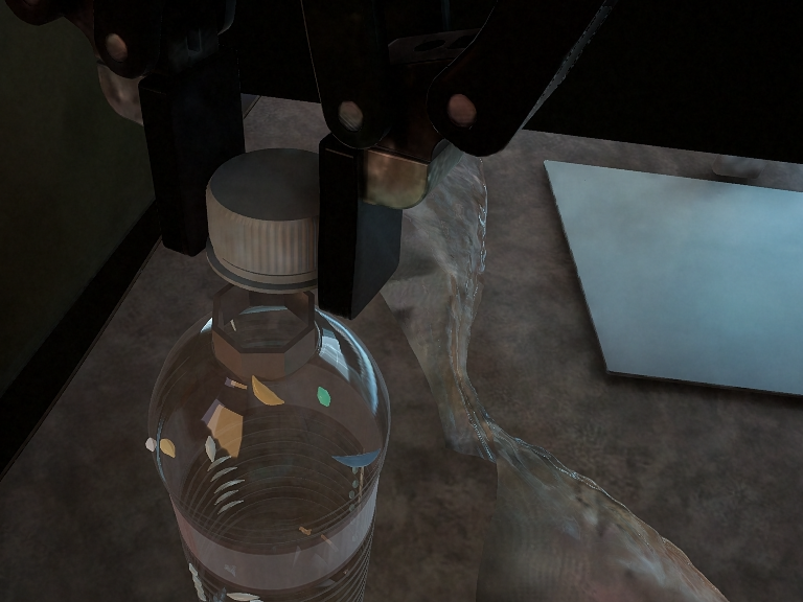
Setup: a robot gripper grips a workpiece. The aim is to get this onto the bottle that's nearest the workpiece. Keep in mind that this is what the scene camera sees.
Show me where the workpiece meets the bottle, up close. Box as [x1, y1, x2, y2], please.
[100, 170, 420, 490]
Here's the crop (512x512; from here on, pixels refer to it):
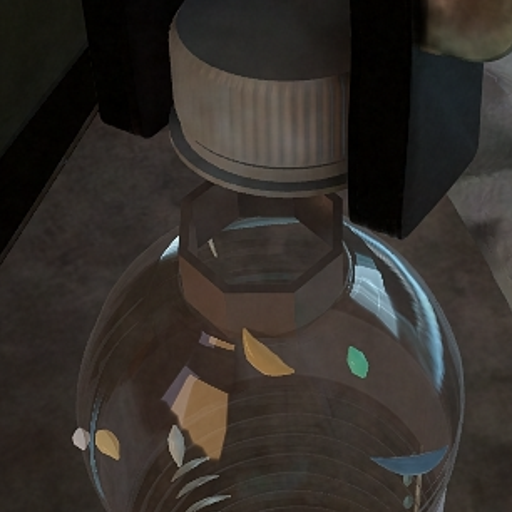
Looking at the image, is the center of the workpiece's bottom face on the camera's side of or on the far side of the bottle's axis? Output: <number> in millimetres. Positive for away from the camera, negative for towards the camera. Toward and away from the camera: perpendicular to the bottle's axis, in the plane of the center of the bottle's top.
-2.0
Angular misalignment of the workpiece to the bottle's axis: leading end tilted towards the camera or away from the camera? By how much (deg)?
towards, 15°
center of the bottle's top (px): (261, 225)
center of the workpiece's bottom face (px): (291, 124)
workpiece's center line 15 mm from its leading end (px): (288, 23)
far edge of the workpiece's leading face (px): (287, 58)
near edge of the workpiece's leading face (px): (297, 199)
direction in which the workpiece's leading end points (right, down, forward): [-0.06, 0.78, 0.63]
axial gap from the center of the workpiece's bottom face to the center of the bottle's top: 24.5 mm
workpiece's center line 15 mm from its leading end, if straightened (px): (288, 44)
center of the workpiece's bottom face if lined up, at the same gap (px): (253, 113)
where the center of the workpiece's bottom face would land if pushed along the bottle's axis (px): (296, 235)
